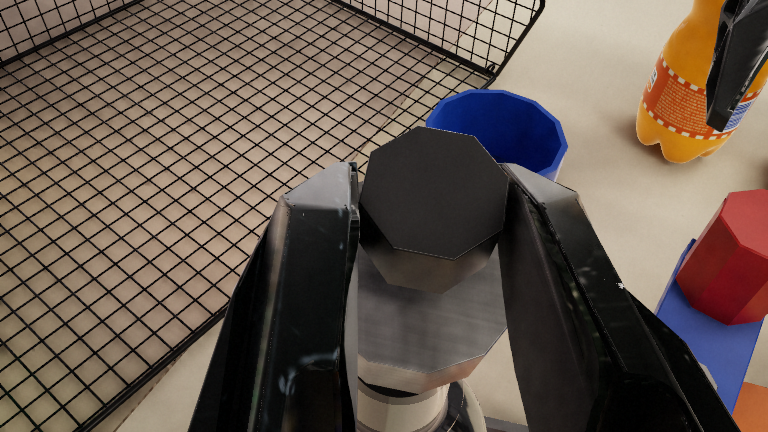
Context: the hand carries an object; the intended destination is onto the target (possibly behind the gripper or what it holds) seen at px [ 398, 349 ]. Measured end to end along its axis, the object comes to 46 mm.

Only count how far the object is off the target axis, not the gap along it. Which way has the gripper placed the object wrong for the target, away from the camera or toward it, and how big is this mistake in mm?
Away from the camera, 5.4 mm.

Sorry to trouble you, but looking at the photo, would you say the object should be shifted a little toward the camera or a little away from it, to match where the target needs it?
toward

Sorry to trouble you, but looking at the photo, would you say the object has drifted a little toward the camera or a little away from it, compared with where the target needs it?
away

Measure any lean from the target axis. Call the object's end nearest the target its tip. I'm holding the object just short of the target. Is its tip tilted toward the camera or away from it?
Away from the camera.

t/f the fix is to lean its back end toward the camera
false

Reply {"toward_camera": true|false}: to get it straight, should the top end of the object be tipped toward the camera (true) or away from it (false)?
{"toward_camera": false}

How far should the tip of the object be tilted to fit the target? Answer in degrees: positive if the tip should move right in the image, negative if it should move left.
+2°

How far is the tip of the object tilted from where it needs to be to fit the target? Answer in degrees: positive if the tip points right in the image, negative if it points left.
-2°

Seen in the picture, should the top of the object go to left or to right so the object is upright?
left

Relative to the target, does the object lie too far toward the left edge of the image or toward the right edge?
It lies too far toward the right edge.
